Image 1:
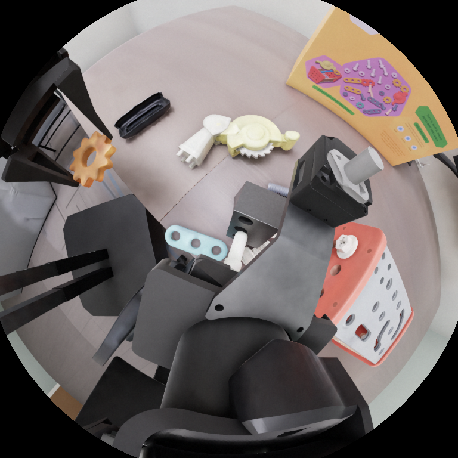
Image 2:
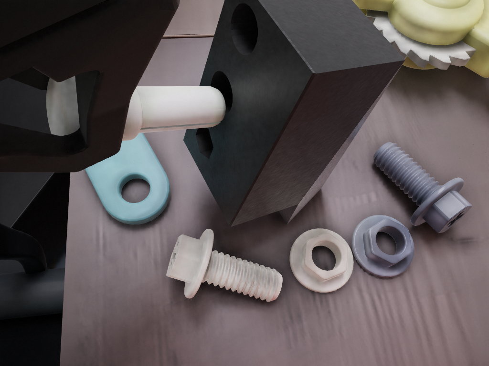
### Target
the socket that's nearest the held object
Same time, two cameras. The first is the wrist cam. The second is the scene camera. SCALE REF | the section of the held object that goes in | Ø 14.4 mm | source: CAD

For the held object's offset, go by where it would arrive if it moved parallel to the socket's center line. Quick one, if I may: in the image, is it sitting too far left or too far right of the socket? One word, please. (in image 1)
right

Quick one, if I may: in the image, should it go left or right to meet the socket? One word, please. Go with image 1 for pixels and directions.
left

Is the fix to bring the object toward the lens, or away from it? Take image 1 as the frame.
Toward the lens, 3 mm.

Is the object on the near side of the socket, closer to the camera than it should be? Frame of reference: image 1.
No

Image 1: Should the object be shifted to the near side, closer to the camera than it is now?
Yes

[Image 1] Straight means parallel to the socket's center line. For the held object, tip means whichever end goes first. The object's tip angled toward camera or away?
away

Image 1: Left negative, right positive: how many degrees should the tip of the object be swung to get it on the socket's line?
4°

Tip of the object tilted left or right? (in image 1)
Left
